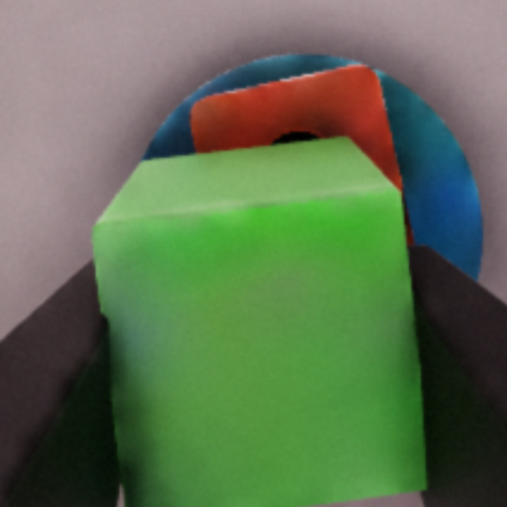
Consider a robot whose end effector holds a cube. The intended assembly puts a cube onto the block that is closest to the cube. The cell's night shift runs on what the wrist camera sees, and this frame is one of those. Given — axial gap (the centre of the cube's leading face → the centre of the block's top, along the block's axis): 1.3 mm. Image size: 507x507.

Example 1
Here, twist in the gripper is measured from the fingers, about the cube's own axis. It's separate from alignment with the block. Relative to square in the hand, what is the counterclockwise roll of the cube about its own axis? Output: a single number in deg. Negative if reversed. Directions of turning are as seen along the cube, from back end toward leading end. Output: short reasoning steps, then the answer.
Across its leading end, its midline runs from [151, 264] to [361, 238]
Square in the fingers, that would run from [150, 255] to [362, 247]
So it's rolled about 5° counterclockwise
Answer: 5

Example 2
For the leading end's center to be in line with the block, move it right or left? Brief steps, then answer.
Leading end at [257, 251], block at [315, 245]
Gap along the axis ≈ 1.3 mm
Pushed straight on, it lands at [256, 248]
Its miss has a component of 58.1 px left
Scale that way ≈ 7.67 px/mm
Offset = 58.1 / 7.67 = 7.6 mm
Answer: right

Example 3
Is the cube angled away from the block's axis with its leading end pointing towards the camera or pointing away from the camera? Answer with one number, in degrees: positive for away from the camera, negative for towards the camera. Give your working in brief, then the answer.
Leading end at [257, 251]
20 mm back along its center line: [261, 323]
If it were straight, that would be at [262, 308]
The difference has a component of 14.4 px away from the camera
At about 10.44 px/mm, that's 14.4 / 10.44 = 1.4 mm
Its back end leans asin(1.4 / 20) = 4° that way, so its leading end points towards the camera
Answer: -4

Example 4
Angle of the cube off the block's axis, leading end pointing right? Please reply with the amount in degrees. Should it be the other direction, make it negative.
1

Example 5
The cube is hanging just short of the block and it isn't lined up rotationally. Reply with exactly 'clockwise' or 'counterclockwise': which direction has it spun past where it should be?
clockwise

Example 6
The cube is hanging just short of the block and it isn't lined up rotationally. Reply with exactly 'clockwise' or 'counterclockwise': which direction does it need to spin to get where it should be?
counterclockwise

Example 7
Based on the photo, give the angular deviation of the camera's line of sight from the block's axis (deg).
16
